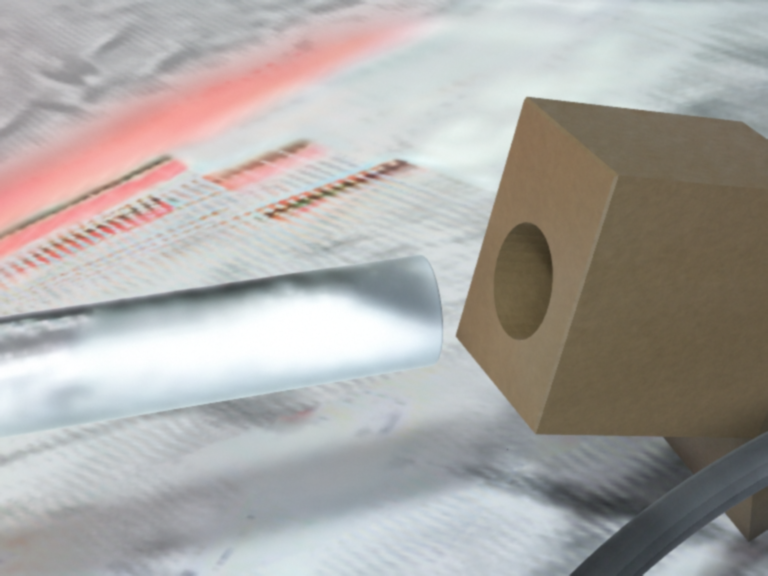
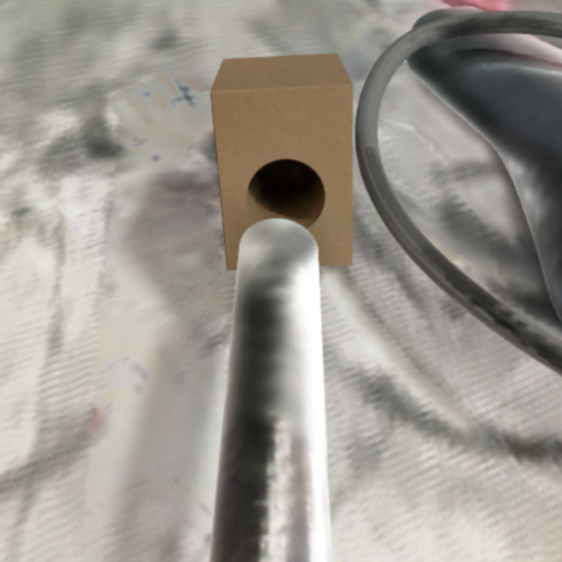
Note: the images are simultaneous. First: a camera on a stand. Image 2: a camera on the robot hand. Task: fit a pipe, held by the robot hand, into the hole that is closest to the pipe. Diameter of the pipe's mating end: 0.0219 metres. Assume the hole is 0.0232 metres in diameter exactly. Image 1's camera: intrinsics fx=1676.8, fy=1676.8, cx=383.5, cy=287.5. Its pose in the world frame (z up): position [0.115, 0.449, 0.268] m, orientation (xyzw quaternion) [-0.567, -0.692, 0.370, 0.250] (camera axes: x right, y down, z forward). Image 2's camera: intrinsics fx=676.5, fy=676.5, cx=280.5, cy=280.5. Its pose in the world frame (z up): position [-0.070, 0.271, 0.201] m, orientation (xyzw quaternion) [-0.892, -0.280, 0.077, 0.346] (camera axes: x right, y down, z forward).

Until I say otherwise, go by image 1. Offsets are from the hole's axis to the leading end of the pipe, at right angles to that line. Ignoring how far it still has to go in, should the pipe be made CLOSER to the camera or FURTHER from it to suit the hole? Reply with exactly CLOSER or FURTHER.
CLOSER

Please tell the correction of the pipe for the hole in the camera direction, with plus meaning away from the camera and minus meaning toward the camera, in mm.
-6.1 mm

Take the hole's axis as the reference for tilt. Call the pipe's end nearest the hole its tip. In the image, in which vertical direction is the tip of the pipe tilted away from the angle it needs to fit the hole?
Up

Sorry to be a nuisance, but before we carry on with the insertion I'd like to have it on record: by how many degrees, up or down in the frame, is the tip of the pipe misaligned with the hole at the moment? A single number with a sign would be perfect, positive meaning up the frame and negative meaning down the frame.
+11°

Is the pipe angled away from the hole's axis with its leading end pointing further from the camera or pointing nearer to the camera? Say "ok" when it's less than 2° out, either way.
nearer

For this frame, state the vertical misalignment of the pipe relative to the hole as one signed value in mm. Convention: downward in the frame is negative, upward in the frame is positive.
-6.5 mm

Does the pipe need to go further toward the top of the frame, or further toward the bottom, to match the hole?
Further toward the top
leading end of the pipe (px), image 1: (430, 309)
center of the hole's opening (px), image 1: (522, 281)
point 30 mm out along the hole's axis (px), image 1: (384, 272)
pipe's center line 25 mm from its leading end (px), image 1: (307, 328)
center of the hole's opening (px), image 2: (285, 197)
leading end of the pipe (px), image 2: (278, 248)
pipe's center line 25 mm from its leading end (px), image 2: (276, 311)
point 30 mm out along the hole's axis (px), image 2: (287, 239)
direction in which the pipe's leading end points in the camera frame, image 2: [0.01, -0.66, 0.76]
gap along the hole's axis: 16.8 mm
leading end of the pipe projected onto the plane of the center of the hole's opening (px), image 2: (278, 225)
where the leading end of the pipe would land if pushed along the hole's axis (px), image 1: (505, 313)

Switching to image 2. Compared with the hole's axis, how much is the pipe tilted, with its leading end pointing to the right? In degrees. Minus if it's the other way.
2

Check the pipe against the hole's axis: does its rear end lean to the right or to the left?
left
